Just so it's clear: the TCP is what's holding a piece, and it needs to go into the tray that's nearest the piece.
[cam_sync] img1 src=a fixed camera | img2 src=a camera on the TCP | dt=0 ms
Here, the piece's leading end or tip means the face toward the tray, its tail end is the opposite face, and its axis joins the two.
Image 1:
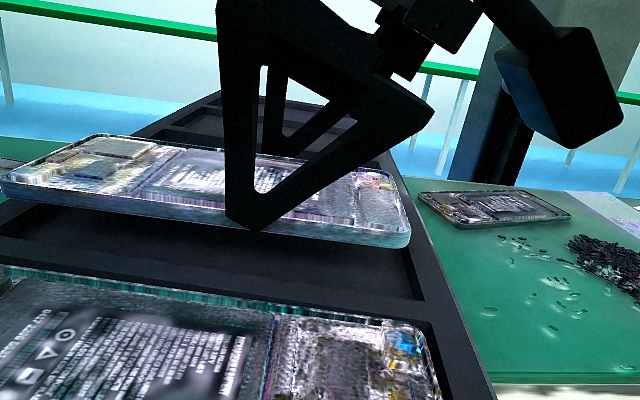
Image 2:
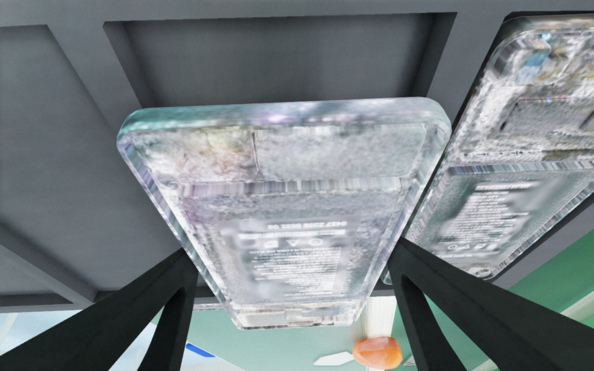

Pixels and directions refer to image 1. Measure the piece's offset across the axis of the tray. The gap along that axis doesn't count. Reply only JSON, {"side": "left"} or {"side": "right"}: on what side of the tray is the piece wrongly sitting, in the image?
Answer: {"side": "left"}
